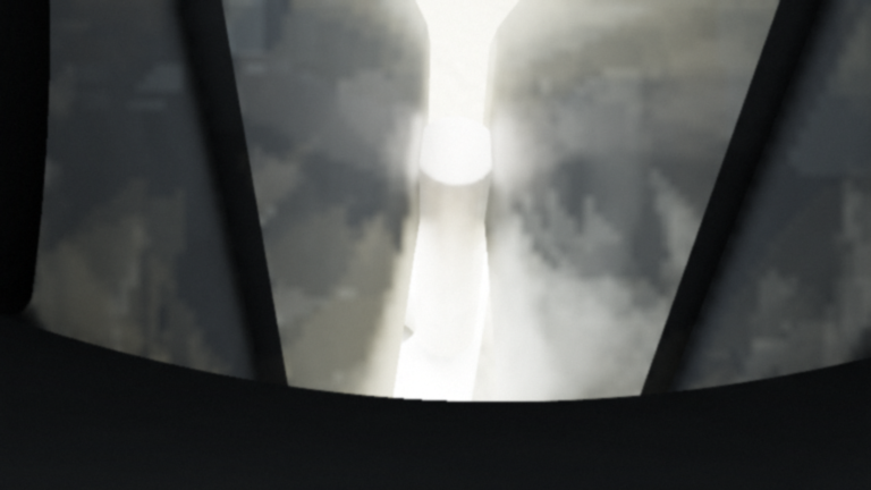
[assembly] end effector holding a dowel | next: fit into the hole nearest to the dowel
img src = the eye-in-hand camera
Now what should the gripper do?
Shift the dowel 8.8 mm to the left and 4.2 mm away from the viewer. Then slide it straight in.
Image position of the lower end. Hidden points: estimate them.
[445, 330]
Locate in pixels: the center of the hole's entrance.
[387, 314]
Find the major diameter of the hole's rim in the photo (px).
66
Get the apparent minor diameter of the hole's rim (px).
60
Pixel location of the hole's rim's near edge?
[387, 345]
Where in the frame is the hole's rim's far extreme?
[387, 284]
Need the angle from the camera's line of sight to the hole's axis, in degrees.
23.7
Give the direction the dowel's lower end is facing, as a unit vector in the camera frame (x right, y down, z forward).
[-0.01, 0.48, 0.88]
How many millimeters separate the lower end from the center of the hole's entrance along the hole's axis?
3.6 mm
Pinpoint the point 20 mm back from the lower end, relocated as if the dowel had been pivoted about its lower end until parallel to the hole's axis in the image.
[449, 271]
